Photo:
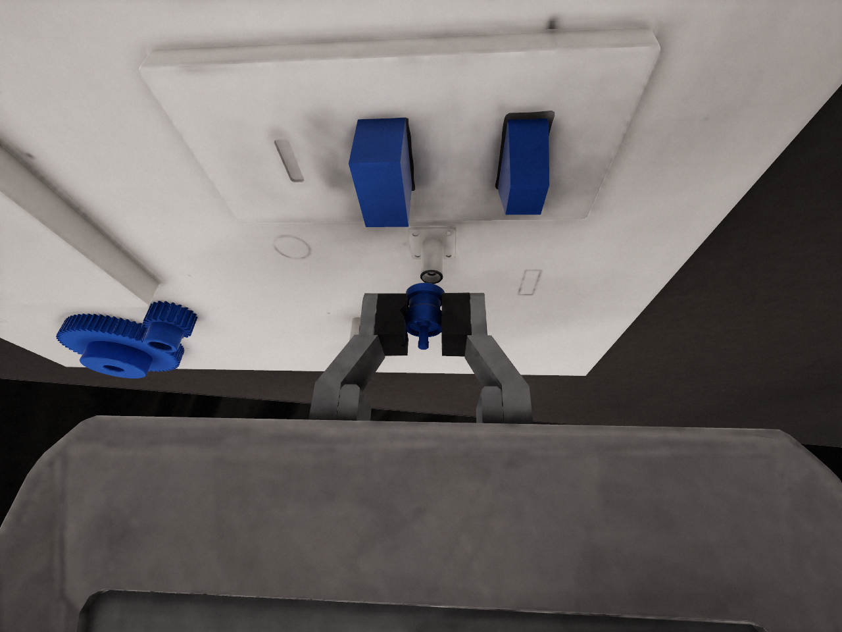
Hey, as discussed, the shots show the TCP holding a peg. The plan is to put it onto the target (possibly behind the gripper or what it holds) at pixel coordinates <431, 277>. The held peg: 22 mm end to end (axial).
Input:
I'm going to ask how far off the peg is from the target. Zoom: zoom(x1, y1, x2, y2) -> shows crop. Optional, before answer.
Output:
zoom(370, 250, 480, 360)
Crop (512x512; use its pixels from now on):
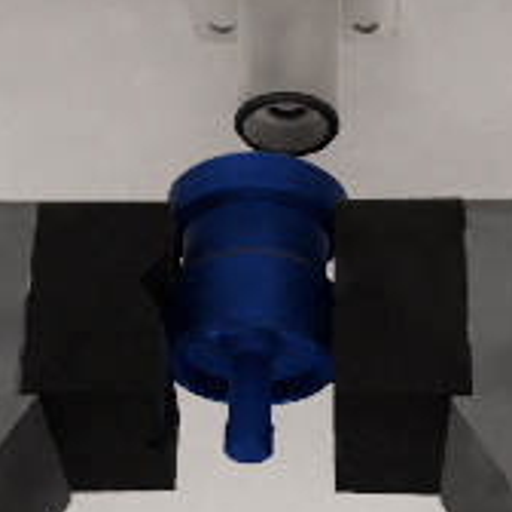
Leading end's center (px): (257, 200)
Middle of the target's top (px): (286, 129)
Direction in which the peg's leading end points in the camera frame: [0.03, -0.87, 0.50]
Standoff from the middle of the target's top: 4.2 mm
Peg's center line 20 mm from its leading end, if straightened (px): (248, 428)
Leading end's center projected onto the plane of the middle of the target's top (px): (259, 156)
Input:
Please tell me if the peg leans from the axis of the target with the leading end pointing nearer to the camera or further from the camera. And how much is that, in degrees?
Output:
0°
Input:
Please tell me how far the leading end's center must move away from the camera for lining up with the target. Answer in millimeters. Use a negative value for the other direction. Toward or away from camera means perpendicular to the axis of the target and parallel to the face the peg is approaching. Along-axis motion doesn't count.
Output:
-3.9
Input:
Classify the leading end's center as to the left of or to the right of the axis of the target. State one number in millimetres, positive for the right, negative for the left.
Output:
-2.1
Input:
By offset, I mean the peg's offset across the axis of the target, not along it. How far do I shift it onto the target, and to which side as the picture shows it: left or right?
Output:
2.1 mm to the right
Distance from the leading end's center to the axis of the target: 4.4 mm
